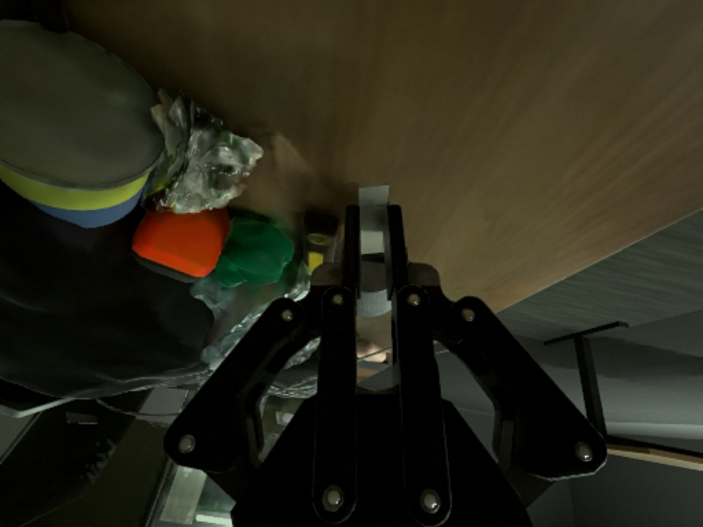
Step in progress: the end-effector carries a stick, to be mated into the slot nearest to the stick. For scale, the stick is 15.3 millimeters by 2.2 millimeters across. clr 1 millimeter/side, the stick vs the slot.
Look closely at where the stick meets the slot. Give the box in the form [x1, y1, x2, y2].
[290, 150, 430, 290]
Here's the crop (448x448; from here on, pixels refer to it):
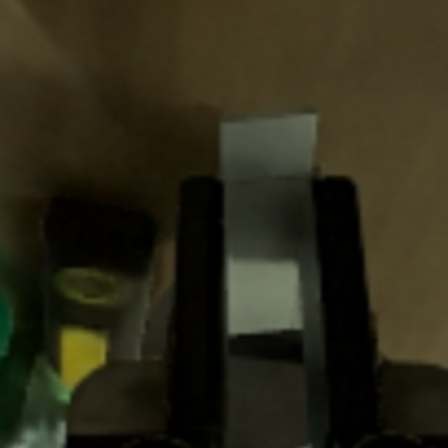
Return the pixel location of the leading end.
[257, 328]
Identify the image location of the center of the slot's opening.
[258, 348]
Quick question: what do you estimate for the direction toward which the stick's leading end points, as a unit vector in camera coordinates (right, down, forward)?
[0.03, 0.44, 0.90]
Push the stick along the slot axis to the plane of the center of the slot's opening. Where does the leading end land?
[257, 338]
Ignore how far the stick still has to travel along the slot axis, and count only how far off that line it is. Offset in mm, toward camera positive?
-1.9 mm
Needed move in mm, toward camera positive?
1.9 mm
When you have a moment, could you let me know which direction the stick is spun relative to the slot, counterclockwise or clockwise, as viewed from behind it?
Counterclockwise
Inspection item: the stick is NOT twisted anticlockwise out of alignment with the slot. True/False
False
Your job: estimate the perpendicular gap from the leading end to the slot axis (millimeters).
1.9 mm
